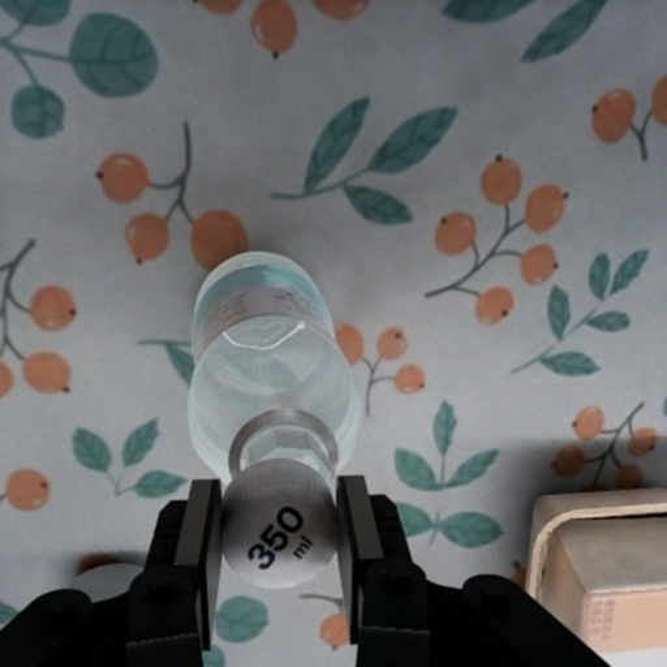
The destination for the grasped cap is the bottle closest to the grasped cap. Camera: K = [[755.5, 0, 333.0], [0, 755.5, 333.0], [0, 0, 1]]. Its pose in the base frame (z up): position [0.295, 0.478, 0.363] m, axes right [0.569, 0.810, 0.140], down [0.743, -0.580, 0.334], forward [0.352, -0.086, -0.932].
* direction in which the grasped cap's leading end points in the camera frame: [-0.14, -0.29, 0.95]

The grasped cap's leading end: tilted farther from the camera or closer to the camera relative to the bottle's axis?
farther

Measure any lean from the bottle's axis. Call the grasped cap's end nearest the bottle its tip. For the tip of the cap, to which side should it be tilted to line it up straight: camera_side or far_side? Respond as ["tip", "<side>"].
["tip", "camera_side"]

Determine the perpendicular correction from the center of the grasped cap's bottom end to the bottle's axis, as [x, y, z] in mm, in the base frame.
[1.6, 3.5, 0.0]
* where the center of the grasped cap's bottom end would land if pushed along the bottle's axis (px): (274, 488)
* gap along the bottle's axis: 10 mm
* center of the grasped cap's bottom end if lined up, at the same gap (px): (291, 505)
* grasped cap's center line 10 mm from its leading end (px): (279, 529)

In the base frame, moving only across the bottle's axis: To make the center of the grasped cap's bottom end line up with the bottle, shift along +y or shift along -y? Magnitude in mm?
3 mm +y

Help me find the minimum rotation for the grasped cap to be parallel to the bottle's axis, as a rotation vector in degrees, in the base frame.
[1, 2, 0]
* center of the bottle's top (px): (288, 485)
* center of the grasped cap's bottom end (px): (277, 509)
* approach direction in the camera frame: [-0.14, -0.33, 0.93]

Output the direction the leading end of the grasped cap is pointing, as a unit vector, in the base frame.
[0.04, -0.02, -1.00]
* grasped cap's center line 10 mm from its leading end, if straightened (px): (280, 531)

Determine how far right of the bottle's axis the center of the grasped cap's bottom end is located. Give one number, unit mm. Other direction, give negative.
-4

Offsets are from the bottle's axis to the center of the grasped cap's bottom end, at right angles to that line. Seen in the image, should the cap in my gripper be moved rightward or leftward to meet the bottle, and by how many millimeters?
Rightward, 4 mm
